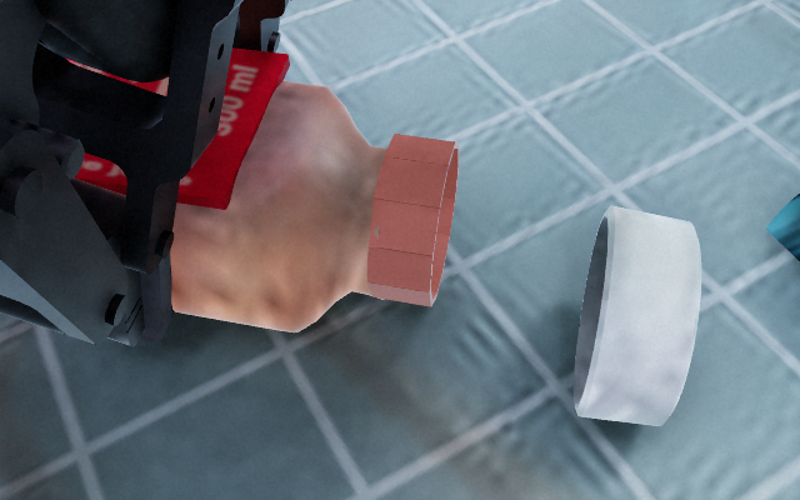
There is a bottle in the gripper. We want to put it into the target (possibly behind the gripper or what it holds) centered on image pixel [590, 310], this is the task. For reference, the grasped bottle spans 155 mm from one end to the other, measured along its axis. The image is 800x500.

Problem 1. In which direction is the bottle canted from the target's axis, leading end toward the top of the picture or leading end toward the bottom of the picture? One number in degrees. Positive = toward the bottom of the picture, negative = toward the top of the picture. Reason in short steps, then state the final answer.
Leading end at (446, 223)
50 mm back along its center line: (228, 190)
If it were straight, that would be at (229, 191)
The difference has a component of 0.9 px toward the top of the picture
At about 4.41 px/mm, that's 0.9 / 4.41 = 0.2 mm
Its tail end leans asin(0.2 / 50) = 0° that way
Final answer: 0

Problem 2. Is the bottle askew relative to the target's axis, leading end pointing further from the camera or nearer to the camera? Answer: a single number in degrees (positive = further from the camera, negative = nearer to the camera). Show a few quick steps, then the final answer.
If it were straight, the bottle would be seen about 96° from end-on
It's seen about 95° from end-on
Its tail end leans 96 - 95 = 1° nearer to the camera, so its leading end points further from the camera
Final answer: 1

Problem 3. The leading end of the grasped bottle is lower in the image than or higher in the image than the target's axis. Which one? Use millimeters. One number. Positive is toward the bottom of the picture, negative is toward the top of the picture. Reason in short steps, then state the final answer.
Leading end at (446, 223), target at (590, 310)
Gap along the axis ≈ 32.0 mm
Pushed straight in, it lands at (596, 246)
Its miss has a component of 64.1 px toward the top of the picture
Scale that way ≈ 4.9 px/mm
Offset = 64.1 / 4.9 = 13.1 mm
Final answer: -13.1

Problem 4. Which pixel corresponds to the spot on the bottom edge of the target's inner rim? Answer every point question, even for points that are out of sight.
(575, 403)

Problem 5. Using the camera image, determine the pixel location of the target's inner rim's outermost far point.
(582, 305)

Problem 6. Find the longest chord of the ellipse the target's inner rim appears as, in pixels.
190

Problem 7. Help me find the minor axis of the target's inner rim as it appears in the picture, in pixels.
19

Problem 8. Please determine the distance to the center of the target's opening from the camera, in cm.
15.3 cm

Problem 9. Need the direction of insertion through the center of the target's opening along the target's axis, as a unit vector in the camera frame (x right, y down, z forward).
[0.98, 0.15, -0.16]

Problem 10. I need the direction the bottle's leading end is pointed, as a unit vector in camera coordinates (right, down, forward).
[0.98, 0.16, -0.15]

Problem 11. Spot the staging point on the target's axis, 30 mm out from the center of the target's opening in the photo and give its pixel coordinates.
(442, 286)
